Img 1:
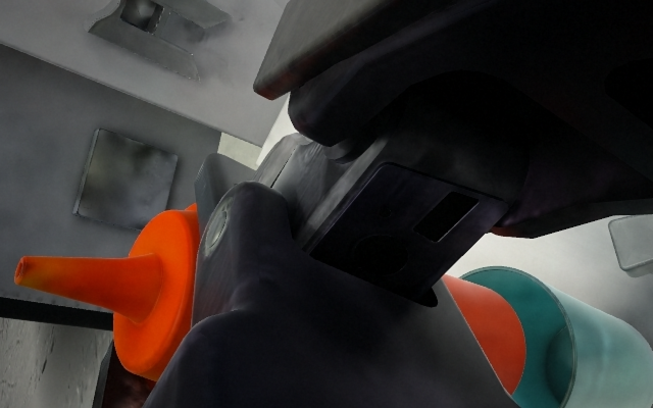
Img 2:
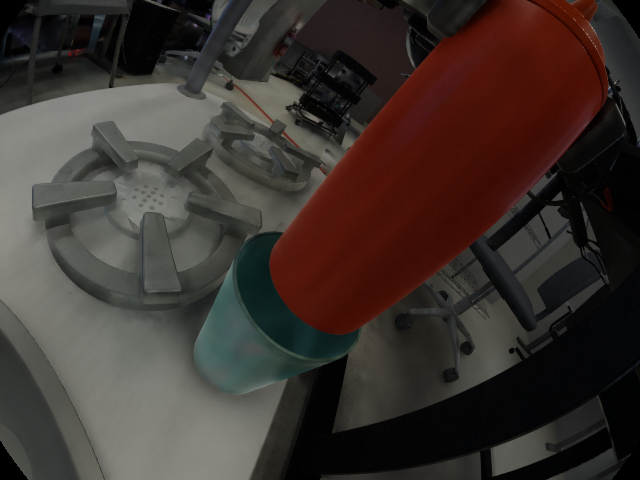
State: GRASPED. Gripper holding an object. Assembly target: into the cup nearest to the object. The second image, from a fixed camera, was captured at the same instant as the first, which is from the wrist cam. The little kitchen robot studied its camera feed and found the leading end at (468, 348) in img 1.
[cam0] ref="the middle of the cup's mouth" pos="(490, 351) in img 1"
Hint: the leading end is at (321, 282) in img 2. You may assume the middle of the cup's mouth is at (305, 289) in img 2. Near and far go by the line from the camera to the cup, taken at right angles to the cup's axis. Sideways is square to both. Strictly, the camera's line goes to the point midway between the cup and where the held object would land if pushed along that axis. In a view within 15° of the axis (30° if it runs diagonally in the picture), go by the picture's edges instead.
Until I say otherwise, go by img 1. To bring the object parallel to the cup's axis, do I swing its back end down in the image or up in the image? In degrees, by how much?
1° down
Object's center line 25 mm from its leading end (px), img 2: (380, 224)
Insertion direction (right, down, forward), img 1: [0.74, 0.26, 0.62]
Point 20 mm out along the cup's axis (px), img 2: (346, 249)
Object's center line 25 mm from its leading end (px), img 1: (407, 337)
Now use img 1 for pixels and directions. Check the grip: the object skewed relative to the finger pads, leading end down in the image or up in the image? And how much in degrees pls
1° up
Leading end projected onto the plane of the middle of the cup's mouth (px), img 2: (307, 294)
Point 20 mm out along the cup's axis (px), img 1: (445, 343)
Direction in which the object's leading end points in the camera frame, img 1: [0.74, 0.27, 0.62]
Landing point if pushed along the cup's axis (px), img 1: (483, 351)
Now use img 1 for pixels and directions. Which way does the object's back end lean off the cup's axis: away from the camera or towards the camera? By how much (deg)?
0°
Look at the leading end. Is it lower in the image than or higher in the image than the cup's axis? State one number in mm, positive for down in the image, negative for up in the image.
0.3
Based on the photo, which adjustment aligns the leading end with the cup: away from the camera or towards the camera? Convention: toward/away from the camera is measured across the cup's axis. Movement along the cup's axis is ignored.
Towards
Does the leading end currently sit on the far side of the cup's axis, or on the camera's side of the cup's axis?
Far side
